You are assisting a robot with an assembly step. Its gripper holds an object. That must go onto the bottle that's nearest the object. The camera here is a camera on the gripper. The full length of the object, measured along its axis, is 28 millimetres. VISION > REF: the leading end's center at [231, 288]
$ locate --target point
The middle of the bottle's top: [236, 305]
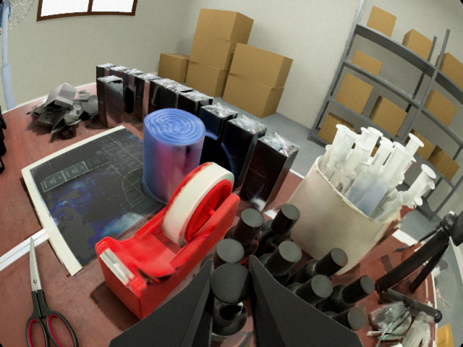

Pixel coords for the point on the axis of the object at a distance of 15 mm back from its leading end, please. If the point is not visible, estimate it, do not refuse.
[231, 285]

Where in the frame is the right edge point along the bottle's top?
[243, 306]

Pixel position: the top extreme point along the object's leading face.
[231, 272]

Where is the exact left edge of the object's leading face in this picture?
[214, 287]

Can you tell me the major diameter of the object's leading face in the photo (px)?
35

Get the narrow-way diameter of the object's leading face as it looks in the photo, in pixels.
32

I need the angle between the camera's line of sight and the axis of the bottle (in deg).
20

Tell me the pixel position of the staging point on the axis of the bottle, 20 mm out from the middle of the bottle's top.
[245, 297]

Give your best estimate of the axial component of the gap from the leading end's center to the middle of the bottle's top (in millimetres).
9.6

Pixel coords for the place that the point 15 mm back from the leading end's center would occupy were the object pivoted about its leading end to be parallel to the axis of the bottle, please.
[238, 280]

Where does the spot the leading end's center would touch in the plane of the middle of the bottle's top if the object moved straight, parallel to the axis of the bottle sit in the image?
[228, 292]

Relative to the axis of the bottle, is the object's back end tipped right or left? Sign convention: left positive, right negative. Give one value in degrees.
14

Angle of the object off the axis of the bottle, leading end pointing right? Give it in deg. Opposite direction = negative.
14

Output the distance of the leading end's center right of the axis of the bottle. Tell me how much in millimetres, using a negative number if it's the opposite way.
-5.1

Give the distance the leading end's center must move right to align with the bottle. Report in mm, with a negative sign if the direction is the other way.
5.1

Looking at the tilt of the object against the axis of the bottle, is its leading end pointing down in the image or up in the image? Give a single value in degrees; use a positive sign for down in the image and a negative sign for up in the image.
-13

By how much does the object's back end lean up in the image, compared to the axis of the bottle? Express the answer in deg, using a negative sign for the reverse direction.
-13

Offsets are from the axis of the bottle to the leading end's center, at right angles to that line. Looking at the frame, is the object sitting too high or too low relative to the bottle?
Too high

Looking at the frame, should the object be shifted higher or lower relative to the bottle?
Lower

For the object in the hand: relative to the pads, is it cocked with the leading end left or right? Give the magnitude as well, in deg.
1° left
